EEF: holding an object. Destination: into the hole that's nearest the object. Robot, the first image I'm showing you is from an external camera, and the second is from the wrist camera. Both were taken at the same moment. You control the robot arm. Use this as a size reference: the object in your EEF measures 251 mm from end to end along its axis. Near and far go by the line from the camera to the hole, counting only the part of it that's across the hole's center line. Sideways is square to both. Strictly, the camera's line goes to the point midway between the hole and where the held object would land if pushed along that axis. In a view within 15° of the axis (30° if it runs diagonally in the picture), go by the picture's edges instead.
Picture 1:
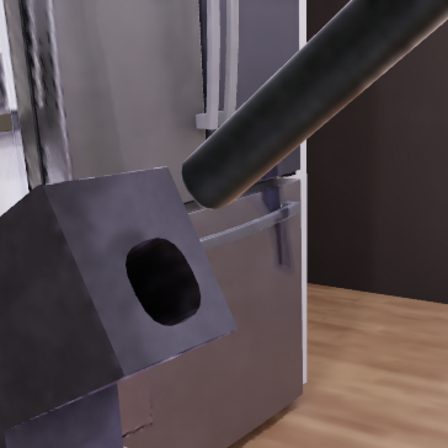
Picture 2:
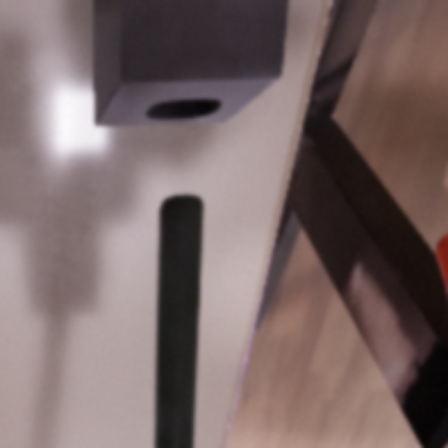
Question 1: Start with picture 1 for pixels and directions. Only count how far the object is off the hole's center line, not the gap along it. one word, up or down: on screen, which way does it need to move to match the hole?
down
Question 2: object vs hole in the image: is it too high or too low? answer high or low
high
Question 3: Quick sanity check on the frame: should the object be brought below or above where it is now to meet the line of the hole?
Below
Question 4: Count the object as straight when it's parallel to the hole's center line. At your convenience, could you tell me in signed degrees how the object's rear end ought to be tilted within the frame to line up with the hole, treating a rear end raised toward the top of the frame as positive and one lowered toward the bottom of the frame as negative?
-7°
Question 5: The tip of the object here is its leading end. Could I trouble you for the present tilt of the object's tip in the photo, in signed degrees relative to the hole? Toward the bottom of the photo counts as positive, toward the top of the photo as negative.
+7°
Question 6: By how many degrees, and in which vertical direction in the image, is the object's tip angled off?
7° down
